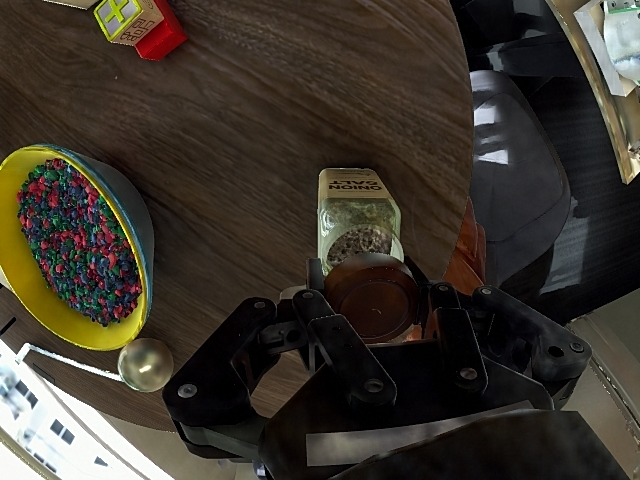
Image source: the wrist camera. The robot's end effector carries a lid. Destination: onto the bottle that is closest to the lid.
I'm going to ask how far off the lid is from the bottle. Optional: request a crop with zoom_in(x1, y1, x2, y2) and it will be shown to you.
zoom_in(270, 180, 450, 360)
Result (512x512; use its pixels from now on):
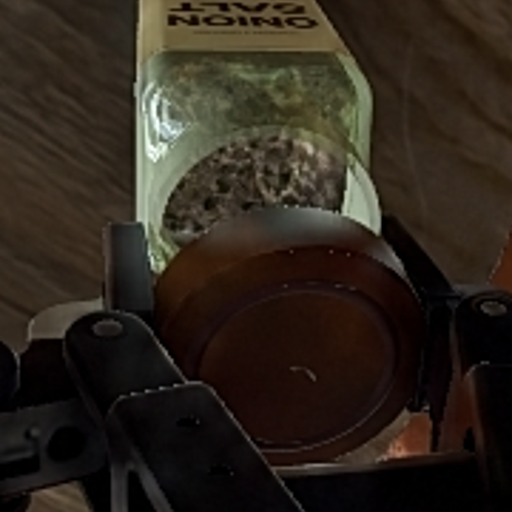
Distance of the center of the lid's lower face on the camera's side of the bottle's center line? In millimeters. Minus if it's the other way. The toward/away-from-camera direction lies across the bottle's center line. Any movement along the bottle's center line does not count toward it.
-13.4
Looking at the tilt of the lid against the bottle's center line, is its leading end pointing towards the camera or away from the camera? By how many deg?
towards, 1°
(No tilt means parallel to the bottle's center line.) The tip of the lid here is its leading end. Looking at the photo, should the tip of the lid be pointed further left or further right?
It should be pointed further right.
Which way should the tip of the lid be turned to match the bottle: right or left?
Right
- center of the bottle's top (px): (265, 234)
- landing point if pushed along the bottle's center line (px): (274, 301)
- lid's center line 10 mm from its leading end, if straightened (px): (287, 362)
